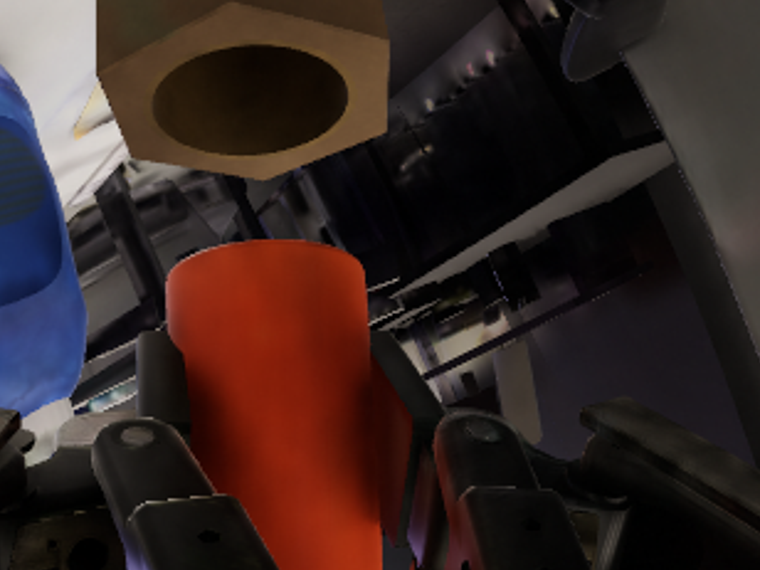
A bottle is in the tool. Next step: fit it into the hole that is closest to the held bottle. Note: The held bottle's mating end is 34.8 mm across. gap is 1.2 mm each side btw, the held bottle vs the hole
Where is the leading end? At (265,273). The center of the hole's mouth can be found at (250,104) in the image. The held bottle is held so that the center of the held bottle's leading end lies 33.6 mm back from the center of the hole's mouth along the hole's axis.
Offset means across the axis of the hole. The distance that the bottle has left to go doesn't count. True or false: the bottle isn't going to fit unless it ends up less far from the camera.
True
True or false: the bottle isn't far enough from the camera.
False
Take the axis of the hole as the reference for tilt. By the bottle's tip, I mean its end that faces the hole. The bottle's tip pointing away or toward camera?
toward
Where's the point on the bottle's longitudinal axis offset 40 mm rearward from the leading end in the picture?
(274,503)
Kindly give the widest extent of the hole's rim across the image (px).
197 px
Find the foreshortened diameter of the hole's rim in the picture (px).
109 px
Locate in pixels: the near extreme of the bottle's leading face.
(262,236)
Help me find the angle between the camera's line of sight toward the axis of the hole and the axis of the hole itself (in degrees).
56°
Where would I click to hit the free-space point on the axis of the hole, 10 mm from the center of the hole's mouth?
(254,150)
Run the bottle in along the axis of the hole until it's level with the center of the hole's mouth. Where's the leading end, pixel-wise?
(251,111)
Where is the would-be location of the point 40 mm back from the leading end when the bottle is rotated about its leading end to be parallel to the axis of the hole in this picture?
(277,500)
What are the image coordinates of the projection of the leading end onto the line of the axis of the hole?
(263,267)
